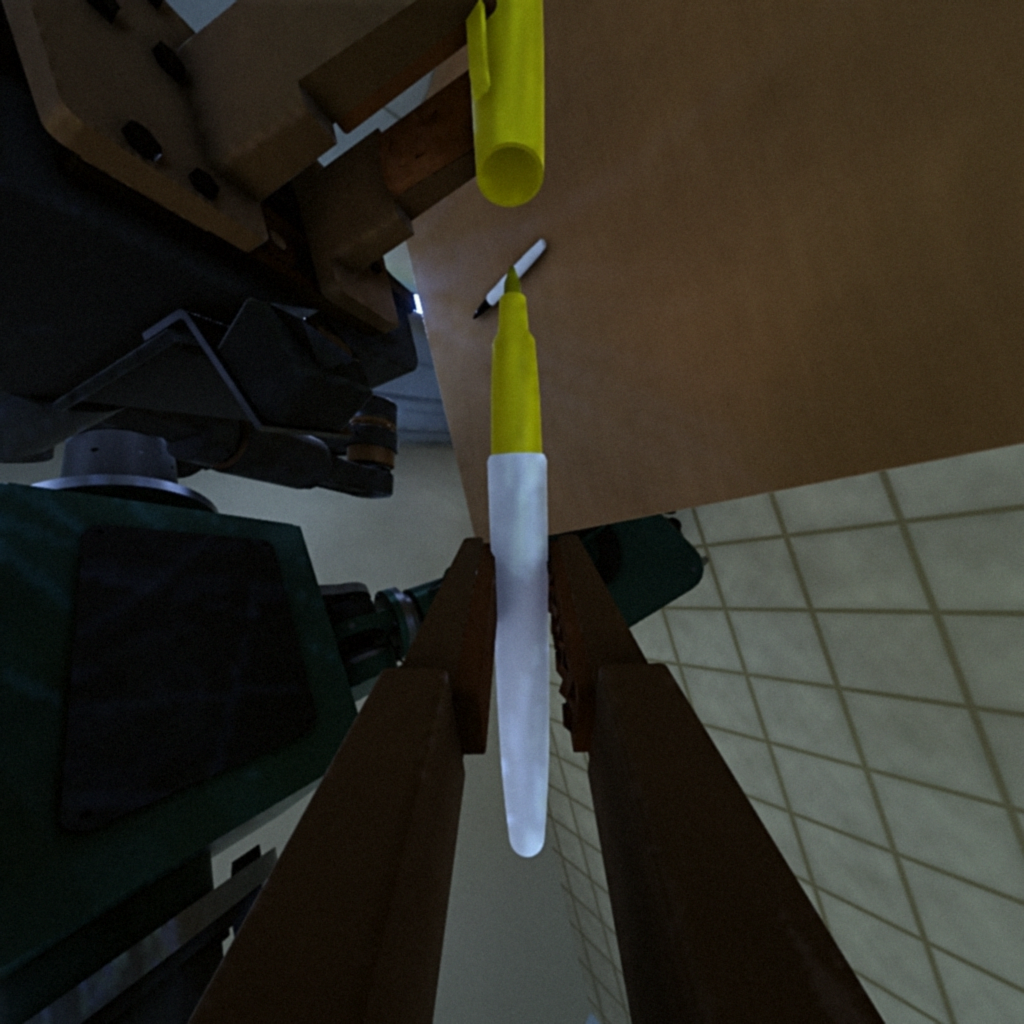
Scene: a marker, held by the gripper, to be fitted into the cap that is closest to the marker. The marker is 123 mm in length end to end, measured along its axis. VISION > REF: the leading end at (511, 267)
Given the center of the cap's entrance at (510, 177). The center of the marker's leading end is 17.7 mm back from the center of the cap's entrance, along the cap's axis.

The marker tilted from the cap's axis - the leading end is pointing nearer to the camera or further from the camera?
Further
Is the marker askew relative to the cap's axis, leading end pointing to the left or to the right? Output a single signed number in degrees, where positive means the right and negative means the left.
0
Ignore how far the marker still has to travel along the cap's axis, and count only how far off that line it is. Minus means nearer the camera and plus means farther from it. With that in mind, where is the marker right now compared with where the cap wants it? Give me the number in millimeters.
-3.2 mm
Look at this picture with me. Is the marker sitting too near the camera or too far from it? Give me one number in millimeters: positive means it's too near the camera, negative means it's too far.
+3.2 mm
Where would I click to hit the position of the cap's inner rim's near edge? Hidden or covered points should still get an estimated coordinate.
(509, 146)
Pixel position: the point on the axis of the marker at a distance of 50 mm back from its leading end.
(518, 523)
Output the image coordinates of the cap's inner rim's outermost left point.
(480, 179)
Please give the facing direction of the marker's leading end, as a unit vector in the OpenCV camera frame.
[-0.03, -1.00, -0.09]
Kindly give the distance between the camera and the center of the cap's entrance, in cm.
8.8 cm
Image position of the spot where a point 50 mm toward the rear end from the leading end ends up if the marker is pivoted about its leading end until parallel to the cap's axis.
(519, 521)
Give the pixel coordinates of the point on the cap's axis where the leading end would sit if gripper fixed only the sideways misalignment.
(512, 277)
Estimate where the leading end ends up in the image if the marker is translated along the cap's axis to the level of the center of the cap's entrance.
(508, 161)
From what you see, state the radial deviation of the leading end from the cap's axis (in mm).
3.2 mm
